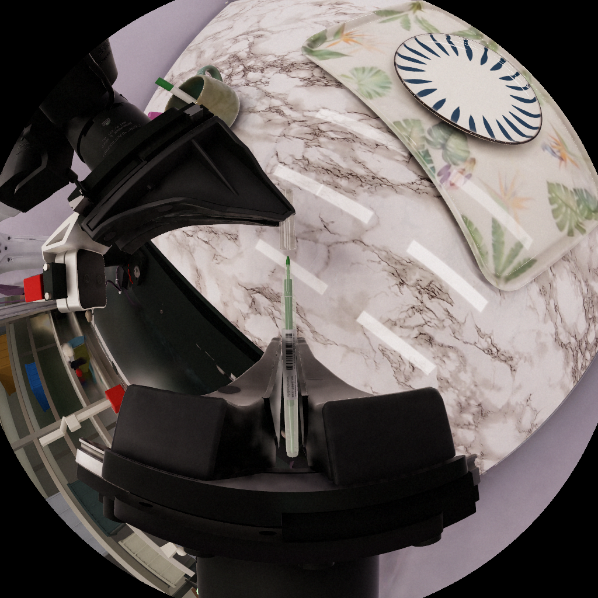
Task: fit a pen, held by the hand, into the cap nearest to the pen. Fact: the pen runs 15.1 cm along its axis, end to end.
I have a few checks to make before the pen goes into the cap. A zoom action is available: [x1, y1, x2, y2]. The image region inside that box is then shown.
[240, 220, 340, 320]
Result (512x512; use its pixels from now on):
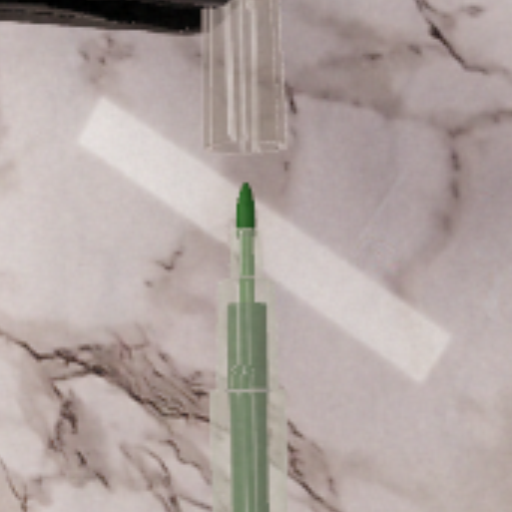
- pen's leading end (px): (245, 182)
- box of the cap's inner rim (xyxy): [211, 141, 278, 153]
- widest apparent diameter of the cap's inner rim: 68 px
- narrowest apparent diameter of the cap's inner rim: 11 px
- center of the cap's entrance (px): (245, 147)
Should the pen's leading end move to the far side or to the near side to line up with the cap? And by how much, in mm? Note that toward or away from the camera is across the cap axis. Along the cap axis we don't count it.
Unclear from this view: somewhere between 10.0 mm to the near side and 0.0 mm. A closer look or another angle would help.
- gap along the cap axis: 3.6 mm
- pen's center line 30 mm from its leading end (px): (248, 413)
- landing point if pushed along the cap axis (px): (244, 154)
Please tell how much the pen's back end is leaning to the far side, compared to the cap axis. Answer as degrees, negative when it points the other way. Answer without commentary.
-3.2
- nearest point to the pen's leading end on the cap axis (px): (246, 175)
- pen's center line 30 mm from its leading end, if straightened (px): (254, 413)
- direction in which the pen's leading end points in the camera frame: [-0.02, -1.00, 0.00]
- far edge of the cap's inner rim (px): (245, 153)
